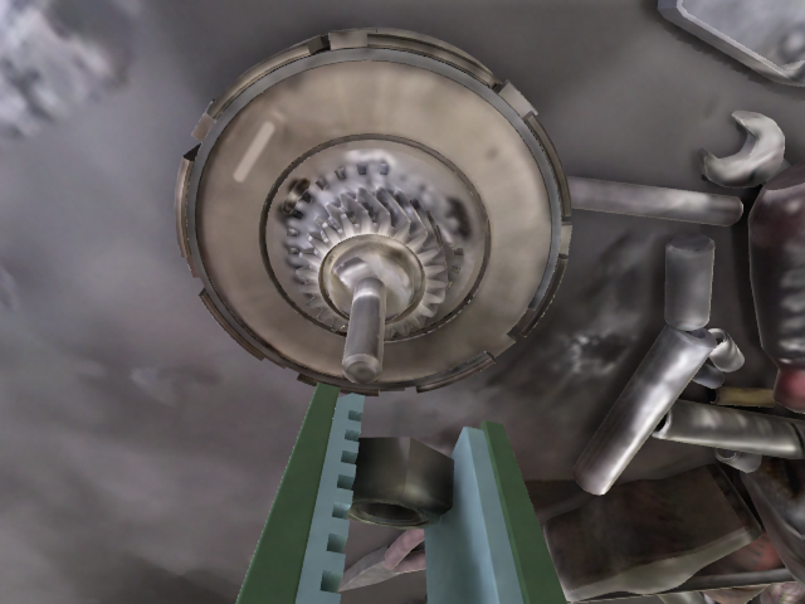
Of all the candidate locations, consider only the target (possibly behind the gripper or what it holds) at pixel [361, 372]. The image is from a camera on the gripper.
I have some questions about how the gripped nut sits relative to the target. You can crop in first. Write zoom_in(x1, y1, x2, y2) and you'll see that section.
zoom_in(190, 190, 560, 560)
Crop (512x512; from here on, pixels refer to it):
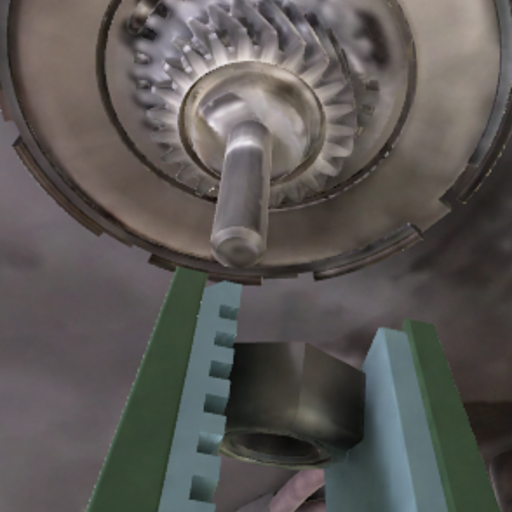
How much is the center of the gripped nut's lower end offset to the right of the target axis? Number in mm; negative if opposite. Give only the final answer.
+7.5
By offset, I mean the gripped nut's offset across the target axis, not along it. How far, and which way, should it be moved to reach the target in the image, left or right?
7.5 mm left
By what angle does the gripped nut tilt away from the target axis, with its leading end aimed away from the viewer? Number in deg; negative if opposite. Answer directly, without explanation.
-17
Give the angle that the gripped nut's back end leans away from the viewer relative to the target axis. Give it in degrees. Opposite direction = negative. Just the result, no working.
+17
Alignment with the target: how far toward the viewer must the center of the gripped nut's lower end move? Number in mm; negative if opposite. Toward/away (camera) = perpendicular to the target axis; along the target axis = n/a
-8.6
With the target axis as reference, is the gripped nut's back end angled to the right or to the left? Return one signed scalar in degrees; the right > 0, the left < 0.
-5
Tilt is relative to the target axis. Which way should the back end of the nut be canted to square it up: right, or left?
It should be canted right.
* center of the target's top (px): (237, 253)
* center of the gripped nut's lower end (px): (284, 373)
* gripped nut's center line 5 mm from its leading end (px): (278, 416)
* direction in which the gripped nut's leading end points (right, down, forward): [0.12, -0.76, 0.64]
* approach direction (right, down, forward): [0.00, -0.55, 0.83]
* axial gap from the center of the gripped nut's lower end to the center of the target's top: 29.2 mm
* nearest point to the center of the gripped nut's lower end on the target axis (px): (218, 413)
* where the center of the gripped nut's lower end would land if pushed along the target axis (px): (287, 215)
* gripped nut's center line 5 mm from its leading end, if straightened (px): (283, 411)
